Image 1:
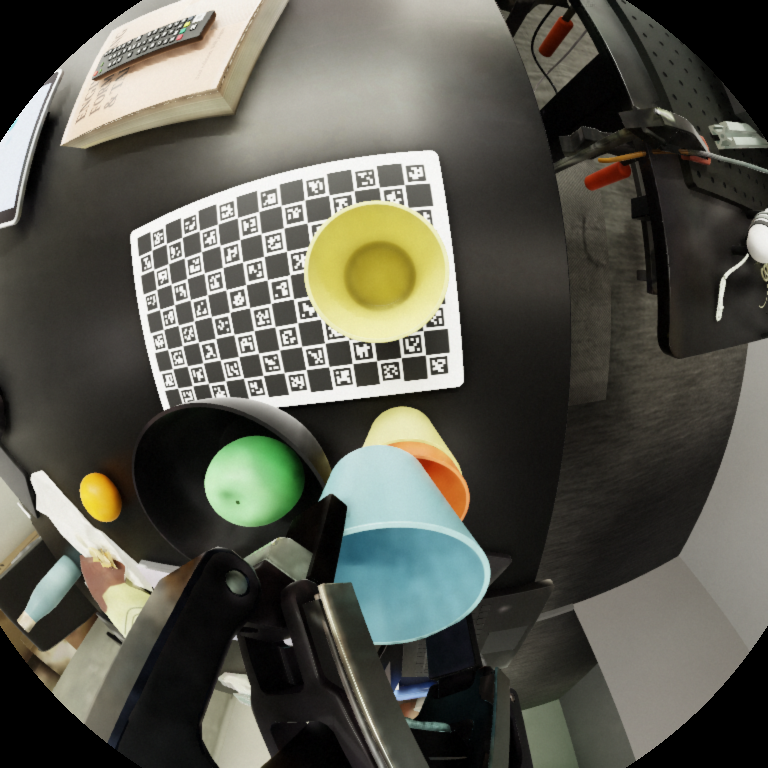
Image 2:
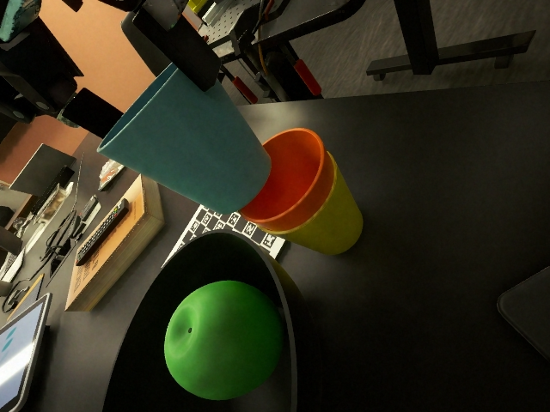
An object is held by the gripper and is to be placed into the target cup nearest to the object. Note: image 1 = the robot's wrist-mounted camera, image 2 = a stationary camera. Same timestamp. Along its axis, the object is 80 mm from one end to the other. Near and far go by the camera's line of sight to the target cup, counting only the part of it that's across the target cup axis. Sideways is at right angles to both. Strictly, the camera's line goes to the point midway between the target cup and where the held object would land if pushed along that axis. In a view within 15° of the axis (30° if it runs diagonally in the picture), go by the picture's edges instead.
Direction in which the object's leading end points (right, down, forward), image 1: [-0.07, -0.24, 0.97]
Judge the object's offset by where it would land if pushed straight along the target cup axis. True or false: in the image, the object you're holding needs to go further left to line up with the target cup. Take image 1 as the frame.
False
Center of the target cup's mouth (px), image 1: (408, 507)
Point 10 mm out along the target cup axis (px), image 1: (409, 517)
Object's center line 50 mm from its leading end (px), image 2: (188, 135)
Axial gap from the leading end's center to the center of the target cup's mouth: 5.0 mm
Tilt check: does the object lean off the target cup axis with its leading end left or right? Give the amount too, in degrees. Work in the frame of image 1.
Left, 5°
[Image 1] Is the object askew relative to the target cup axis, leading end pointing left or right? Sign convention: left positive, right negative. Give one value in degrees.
5
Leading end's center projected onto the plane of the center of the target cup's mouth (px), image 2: (246, 186)
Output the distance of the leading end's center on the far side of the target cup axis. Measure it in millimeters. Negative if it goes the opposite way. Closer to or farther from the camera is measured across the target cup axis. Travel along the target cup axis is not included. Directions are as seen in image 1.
-19.6
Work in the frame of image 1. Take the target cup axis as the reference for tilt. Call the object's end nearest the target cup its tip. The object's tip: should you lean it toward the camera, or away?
toward
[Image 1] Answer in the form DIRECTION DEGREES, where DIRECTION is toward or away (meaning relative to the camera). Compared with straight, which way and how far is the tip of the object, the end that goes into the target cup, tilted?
away 4
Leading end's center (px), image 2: (241, 182)
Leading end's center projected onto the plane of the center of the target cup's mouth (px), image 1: (378, 483)
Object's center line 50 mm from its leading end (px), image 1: (383, 546)
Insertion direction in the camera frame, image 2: [0.59, 0.44, 0.67]
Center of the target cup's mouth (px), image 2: (274, 172)
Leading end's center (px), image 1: (378, 488)
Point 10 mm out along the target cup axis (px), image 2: (265, 164)
